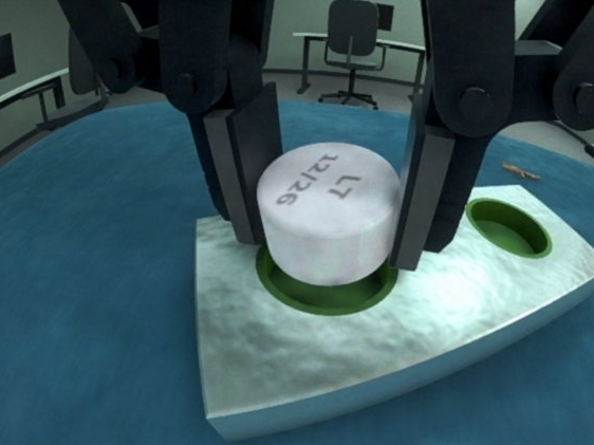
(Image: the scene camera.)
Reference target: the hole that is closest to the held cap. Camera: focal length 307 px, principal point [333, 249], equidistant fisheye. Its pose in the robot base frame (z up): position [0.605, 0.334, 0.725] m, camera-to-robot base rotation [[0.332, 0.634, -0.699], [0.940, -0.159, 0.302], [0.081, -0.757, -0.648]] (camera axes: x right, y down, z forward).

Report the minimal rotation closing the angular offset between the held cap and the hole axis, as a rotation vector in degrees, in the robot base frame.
[-9, -9, 0]
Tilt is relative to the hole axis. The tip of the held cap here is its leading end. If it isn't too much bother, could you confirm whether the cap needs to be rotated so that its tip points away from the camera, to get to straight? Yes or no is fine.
No
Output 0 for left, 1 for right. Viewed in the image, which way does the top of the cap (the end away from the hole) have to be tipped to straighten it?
1
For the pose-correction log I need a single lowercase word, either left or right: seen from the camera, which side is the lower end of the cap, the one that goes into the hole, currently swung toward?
right
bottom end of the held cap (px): [329, 232]
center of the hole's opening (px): [327, 258]
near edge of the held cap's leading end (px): [326, 286]
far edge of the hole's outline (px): [331, 221]
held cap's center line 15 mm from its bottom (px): [327, 187]
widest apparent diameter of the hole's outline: 127 px
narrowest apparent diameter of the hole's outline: 87 px
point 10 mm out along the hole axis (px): [330, 228]
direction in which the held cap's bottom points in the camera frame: [0.02, 0.61, 0.79]
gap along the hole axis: 8 mm
